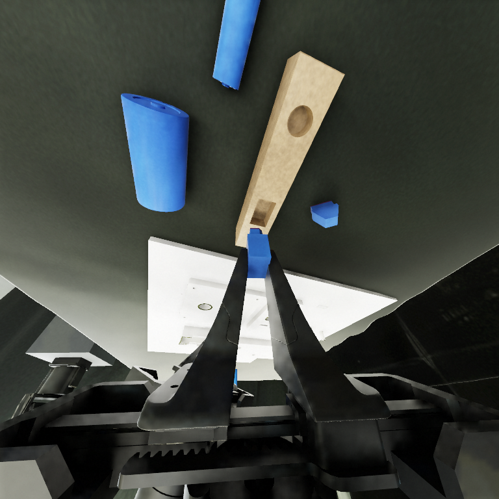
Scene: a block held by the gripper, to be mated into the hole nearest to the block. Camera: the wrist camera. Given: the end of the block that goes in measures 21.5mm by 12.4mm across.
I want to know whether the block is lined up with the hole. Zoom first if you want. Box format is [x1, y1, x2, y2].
[210, 190, 310, 290]
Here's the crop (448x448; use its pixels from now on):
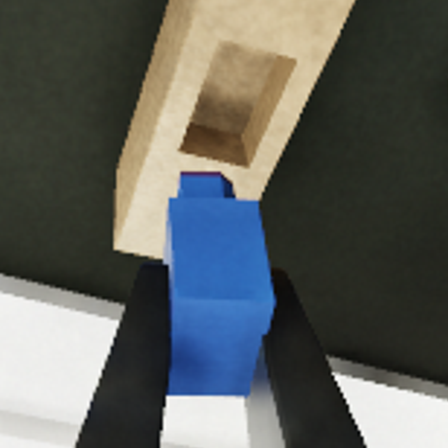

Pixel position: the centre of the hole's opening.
(235, 108)

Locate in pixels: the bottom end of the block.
(201, 213)

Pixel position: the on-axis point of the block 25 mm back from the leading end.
(213, 341)

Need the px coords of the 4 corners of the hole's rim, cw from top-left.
(219, 38), (298, 59), (248, 168), (177, 152)

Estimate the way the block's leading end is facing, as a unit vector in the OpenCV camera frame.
[-0.04, -0.73, 0.68]

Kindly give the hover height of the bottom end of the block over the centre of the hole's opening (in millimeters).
22.0 mm

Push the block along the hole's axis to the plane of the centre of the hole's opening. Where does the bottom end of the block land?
(193, 134)

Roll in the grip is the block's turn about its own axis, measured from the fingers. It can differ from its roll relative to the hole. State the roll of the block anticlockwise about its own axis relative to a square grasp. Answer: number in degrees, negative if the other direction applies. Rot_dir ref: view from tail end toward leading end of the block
0.0

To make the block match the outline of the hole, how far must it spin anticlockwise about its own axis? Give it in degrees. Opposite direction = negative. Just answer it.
-13.2

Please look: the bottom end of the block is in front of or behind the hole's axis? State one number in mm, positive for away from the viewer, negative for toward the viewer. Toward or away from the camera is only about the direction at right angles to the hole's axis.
3.9

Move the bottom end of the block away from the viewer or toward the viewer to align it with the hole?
toward

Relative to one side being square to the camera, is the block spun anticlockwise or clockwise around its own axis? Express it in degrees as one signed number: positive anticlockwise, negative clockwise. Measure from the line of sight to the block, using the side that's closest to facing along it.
-9.4

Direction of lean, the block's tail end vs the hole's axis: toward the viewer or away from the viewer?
away

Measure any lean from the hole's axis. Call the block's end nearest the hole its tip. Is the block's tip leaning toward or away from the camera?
It's leaning toward the camera.
